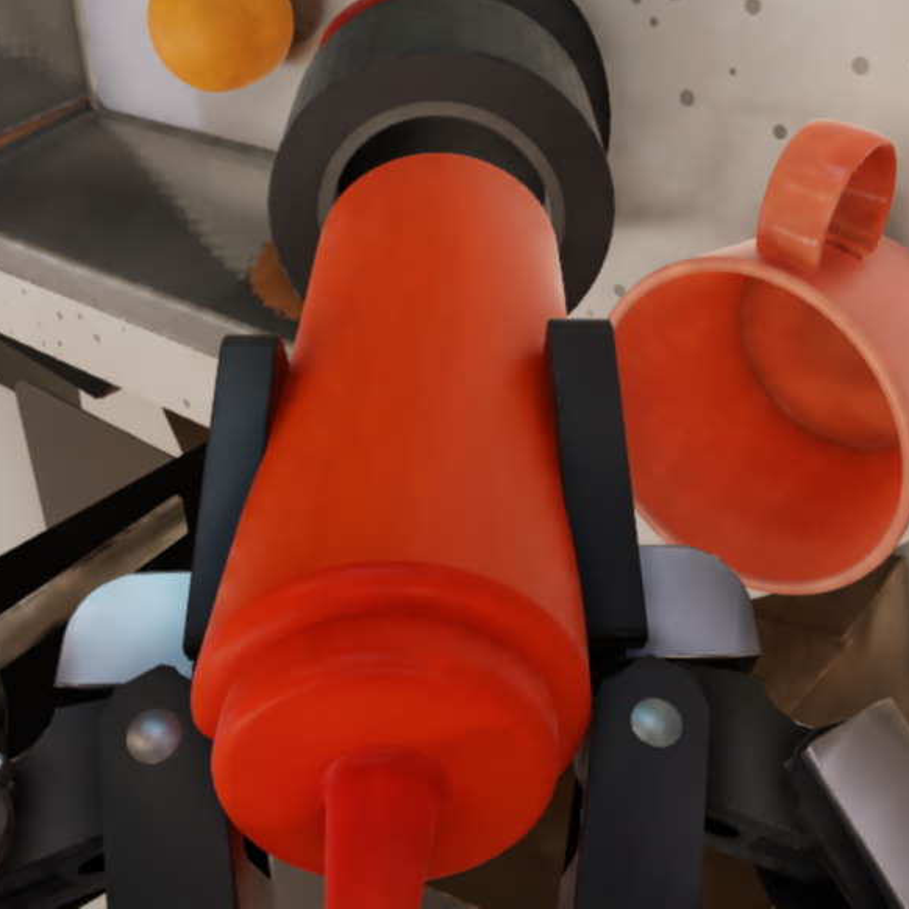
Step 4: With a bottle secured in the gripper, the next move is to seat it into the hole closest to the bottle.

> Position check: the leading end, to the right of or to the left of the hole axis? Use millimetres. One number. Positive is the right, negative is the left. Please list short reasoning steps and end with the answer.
Leading end at x=439, y=255, hole at x=442, y=218
Gap along the axis ≈ 26.1 mm
Pushed straight in, it lands at x=440, y=185
Its miss has a component of 2.7 px to the left
Scale that way ≈ 6.11 px/mm
Offset = 2.7 / 6.11 = 0.4 mm
So: -0.4
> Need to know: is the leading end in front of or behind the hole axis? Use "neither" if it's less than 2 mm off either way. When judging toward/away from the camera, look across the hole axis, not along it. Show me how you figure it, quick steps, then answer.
Leading end at x=439, y=255, hole at x=442, y=218
Gap along the axis ≈ 26.1 mm
Pushed straight in, it lands at x=440, y=185
Its miss has a component of 33.0 px toward the viewer
Scale that way ≈ 5.61 px/mm
Offset = 33.0 / 5.61 = 5.9 mm
So: In front
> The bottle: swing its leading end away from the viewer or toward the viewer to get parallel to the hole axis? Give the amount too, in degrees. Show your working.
Leading end at x=439, y=255
50 mm back along its center line: x=448, y=476
If it were straight, that would be at x=435, y=452
The difference has a component of 24.2 px away from the viewer
At about 7.43 px/mm, that's 24.2 / 7.43 = 3.3 mm
Its tail end leans asin(3.3 / 50) = 4° that way, so its leading end points toward the viewer
So: 4° away
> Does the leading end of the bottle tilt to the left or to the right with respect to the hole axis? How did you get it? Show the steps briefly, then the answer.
Leading end at x=439, y=255
50 mm back along its center line: x=448, y=476
If it were straight, that would be at x=435, y=452
The difference has a component of 13.4 px to the right
At about 9.04 px/mm, that's 13.4 / 9.04 = 1.5 mm
Its tail end leans asin(1.5 / 50) = 2° that way, so its leading end points to the left
So: Left
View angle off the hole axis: 24°
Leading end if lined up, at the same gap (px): x=441, y=291
